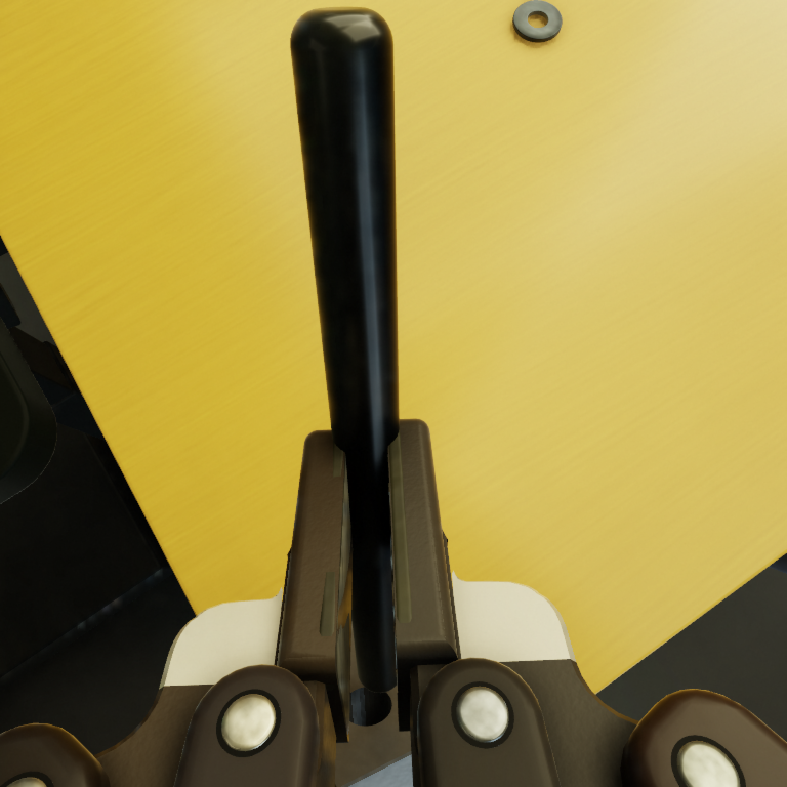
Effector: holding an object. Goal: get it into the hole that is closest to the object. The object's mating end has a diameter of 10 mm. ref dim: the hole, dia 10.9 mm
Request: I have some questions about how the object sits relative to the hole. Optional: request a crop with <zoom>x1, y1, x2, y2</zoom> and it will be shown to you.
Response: <zoom>240, 480, 490, 730</zoom>
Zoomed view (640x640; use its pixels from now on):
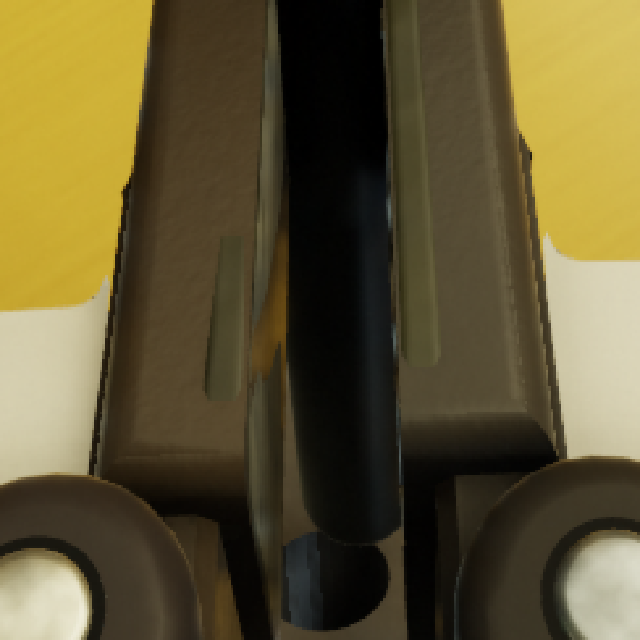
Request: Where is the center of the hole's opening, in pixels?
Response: (326, 578)
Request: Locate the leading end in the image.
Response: (360, 500)
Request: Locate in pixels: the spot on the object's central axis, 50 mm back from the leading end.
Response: (337, 117)
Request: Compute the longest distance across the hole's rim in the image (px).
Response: 127 px
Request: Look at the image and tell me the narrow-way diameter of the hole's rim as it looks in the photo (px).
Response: 100 px
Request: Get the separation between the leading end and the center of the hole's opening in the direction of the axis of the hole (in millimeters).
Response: 6.3 mm
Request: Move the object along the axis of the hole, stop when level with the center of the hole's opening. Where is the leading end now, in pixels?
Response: (363, 560)
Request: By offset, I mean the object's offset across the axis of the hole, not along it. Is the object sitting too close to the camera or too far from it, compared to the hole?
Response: Too far
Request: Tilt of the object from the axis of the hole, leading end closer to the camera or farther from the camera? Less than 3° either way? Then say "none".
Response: farther
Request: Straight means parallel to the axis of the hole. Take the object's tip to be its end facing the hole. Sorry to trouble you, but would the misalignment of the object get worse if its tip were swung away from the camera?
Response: Yes
